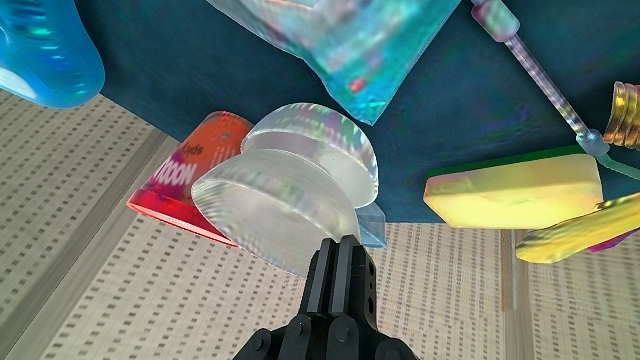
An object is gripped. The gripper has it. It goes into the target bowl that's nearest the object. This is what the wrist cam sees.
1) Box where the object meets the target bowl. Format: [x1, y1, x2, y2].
[110, 10, 420, 320]
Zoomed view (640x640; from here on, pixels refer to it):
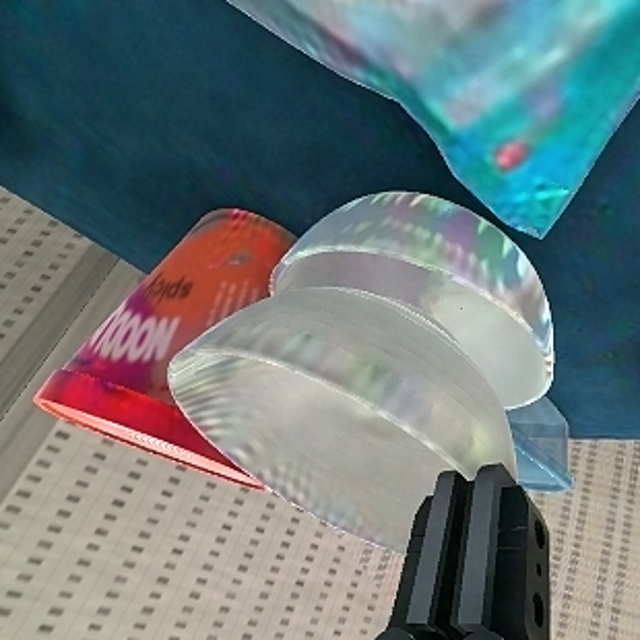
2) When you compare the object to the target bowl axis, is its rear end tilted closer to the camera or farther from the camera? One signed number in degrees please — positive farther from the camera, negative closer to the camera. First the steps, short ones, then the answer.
If it were straight, the object would be seen about 67° from end-on
It's seen about 56° from end-on
Its rear end leans 67 - 56 = 11° closer to the camera, so its leading end points farther from the camera
Answer: -11
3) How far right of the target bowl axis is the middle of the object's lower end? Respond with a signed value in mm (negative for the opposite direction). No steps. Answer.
0.2
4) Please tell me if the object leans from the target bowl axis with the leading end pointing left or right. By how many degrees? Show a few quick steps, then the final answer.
Leading end at (404, 351)
50 mm back along its center line: (339, 459)
If it were straight, that would be at (357, 475)
The difference has a component of 22.2 px left
At about 2.96 px/mm, that's 22.2 / 2.96 = 7.5 mm
Its rear end leans asin(7.5 / 50) = 9° that way, so its leading end points right
Answer: Right, 9°
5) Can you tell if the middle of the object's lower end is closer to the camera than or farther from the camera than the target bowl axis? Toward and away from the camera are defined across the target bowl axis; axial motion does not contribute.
Closer
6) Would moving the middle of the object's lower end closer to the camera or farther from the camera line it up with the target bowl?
Farther
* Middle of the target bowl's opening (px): (406, 346)
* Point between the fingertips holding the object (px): (482, 510)
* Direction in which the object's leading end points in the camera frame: [0.40, -0.71, 0.58]
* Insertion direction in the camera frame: [0.31, -0.86, 0.41]
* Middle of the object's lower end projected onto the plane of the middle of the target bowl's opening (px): (410, 336)
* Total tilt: 14°
